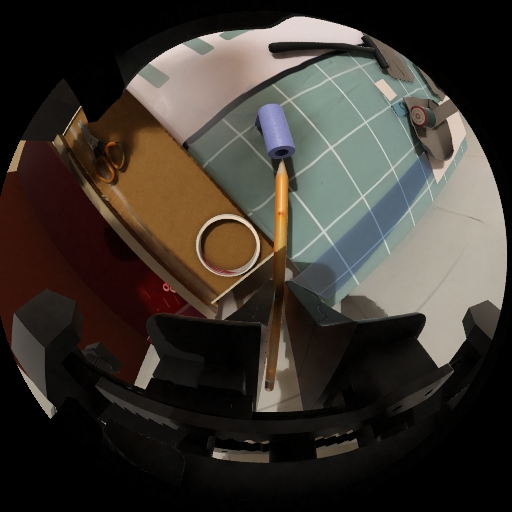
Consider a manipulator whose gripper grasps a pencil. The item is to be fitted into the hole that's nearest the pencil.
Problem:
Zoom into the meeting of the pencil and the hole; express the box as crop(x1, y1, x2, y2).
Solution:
crop(230, 110, 330, 210)
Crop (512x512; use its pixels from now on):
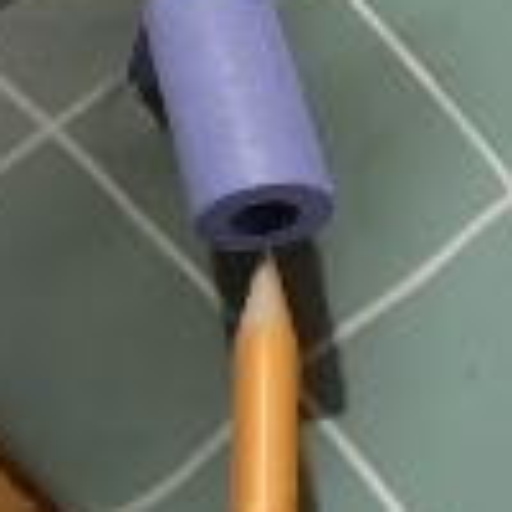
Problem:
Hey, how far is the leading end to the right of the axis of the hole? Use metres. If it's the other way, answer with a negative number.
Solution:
-0.0006
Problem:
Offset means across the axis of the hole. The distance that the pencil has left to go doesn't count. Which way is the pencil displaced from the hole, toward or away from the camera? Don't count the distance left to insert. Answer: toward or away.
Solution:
away
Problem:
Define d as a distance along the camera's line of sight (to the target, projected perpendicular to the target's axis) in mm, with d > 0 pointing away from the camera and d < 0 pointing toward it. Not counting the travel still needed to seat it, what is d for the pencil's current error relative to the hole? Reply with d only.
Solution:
3.4
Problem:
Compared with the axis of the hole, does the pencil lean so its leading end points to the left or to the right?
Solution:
Right
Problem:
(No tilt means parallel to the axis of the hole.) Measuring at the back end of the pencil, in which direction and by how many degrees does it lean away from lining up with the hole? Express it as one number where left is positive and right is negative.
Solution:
+12°
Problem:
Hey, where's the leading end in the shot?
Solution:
(266, 242)
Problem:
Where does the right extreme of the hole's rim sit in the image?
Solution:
(301, 211)
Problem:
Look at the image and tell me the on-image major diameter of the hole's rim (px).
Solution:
72
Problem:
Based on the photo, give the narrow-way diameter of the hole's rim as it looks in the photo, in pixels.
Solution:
33
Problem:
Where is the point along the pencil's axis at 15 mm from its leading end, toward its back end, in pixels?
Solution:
(265, 351)
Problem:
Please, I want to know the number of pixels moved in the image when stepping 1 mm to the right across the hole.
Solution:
8.3
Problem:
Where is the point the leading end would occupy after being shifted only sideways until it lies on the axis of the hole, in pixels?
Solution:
(267, 229)
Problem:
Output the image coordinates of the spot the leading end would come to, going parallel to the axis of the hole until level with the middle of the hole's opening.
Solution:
(263, 231)
